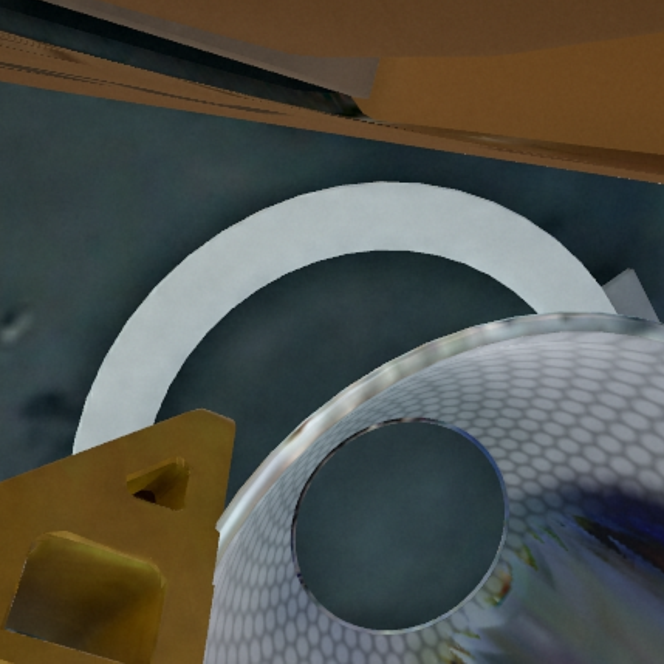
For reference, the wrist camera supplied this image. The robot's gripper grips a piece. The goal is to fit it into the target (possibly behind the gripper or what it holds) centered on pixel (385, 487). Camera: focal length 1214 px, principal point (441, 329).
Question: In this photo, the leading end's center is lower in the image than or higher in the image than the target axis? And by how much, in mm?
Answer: higher, 1 mm
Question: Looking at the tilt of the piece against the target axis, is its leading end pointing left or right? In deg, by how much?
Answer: 0 degrees
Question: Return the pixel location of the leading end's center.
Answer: (403, 527)
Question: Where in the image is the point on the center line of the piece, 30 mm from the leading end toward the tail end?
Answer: (488, 626)
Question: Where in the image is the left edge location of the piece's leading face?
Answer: (279, 543)
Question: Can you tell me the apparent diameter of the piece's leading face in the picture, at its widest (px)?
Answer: 253 px
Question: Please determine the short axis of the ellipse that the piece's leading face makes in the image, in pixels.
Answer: 222 px
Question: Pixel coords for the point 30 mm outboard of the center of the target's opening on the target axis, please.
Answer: (457, 562)
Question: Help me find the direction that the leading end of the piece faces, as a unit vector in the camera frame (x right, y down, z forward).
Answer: [-0.34, -0.21, 0.92]
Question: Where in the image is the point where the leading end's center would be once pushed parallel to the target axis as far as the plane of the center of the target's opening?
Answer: (361, 482)
